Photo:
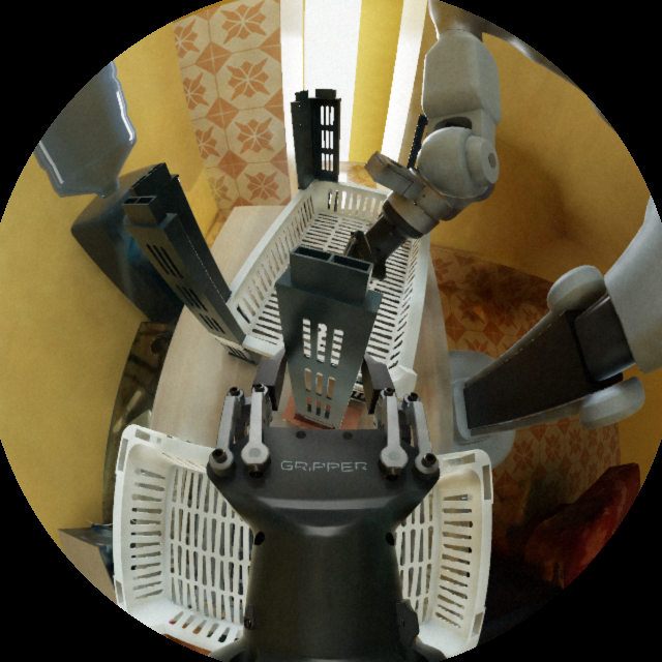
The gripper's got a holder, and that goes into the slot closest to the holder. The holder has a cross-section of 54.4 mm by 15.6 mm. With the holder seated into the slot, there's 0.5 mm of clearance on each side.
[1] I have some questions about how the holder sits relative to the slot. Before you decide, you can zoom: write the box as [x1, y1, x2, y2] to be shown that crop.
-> [240, 350, 370, 480]
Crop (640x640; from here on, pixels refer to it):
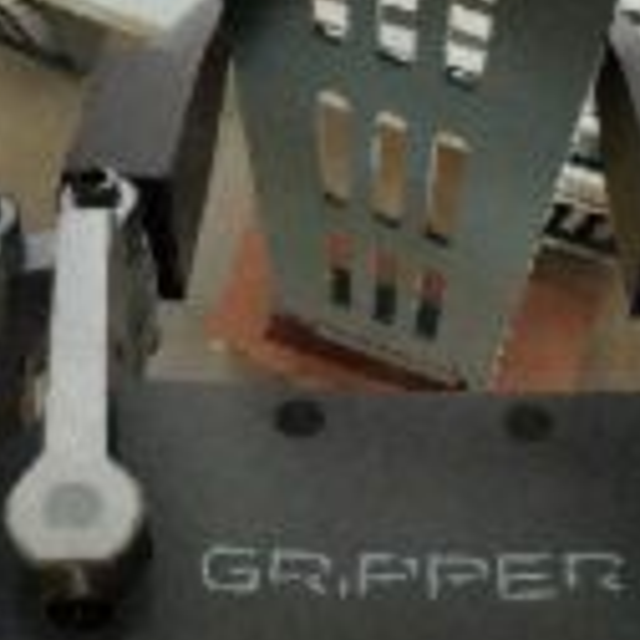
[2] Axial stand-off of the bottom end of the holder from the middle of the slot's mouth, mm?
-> Can't tell exactly when looking along the axis: roughly 1 to 33 mm. A side view would settle it.
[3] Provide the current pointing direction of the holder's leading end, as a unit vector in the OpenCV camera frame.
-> [-0.06, 0.63, 0.78]
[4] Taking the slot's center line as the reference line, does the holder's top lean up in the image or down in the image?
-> up
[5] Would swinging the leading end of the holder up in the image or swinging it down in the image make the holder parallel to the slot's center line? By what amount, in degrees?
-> up, 12°
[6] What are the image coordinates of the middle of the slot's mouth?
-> (373, 345)
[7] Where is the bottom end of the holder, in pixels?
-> (390, 344)
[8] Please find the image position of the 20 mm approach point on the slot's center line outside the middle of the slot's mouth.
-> (371, 337)
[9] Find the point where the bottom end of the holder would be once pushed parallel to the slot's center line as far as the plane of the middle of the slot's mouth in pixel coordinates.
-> (391, 347)
